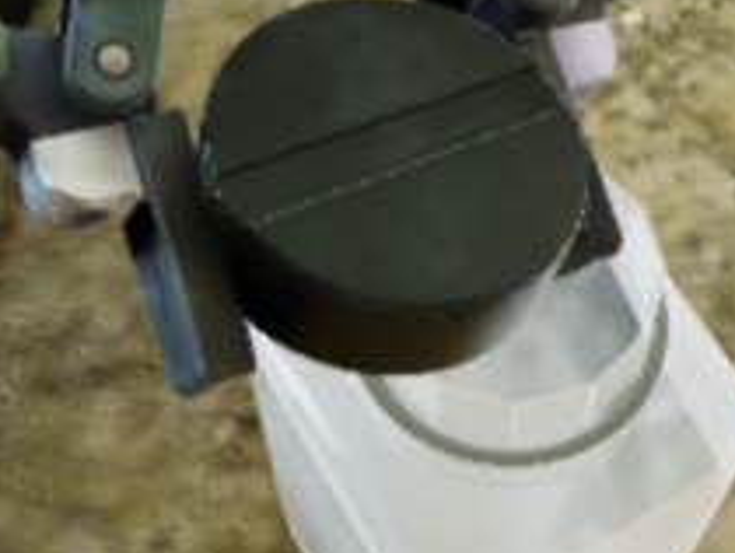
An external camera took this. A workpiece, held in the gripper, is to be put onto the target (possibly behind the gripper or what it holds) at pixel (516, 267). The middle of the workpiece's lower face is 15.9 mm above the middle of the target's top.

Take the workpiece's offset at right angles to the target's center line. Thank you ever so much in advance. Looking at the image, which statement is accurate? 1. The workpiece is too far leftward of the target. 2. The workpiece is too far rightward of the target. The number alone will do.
1
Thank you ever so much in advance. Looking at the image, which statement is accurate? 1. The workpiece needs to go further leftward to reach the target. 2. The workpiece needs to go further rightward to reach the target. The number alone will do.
2
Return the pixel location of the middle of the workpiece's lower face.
[377, 215]
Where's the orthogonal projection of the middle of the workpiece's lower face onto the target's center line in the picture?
[523, 220]
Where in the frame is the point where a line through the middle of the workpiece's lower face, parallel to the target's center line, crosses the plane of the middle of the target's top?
[379, 263]
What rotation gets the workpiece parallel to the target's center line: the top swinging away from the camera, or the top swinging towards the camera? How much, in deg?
6.5 degrees towards
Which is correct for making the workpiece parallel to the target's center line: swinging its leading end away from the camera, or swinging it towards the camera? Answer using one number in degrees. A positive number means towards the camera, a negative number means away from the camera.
-6.5
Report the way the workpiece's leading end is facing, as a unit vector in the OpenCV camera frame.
[-0.32, 0.58, 0.75]
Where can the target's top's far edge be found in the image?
[519, 139]
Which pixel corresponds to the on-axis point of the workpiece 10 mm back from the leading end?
[391, 176]
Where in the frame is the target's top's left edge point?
[362, 261]
